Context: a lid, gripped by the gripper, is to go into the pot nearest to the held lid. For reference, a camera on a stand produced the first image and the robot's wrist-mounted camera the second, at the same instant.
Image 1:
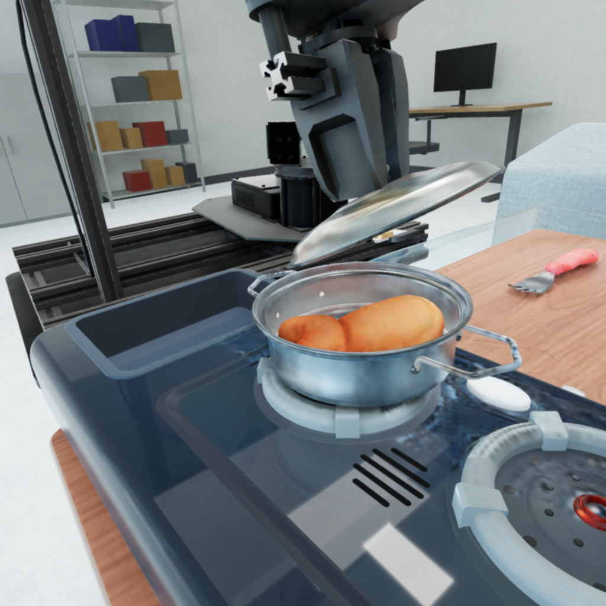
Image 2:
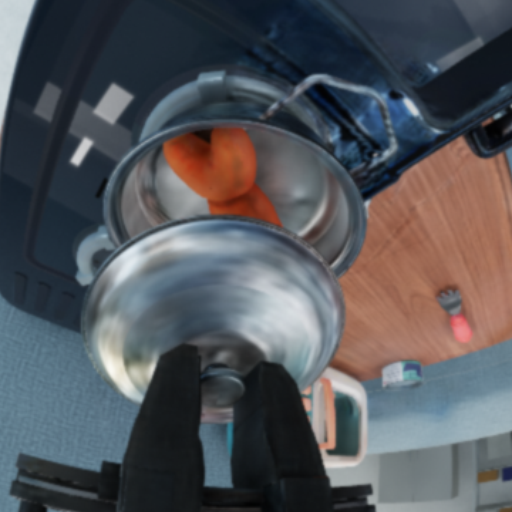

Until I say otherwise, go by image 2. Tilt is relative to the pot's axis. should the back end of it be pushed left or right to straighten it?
left
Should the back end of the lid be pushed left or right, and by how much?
Left, 8°
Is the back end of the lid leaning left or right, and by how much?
Right, 8°
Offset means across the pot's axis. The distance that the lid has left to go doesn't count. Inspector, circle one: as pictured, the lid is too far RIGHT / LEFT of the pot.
Left
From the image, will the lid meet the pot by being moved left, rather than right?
No
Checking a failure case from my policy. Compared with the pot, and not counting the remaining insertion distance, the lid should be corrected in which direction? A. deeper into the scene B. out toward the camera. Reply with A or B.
B
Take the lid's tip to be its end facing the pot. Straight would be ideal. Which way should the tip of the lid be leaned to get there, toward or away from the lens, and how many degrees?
Toward the lens, 25°
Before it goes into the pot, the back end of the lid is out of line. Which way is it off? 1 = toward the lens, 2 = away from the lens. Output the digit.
1
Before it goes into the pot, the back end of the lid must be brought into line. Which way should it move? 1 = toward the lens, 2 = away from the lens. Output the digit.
2
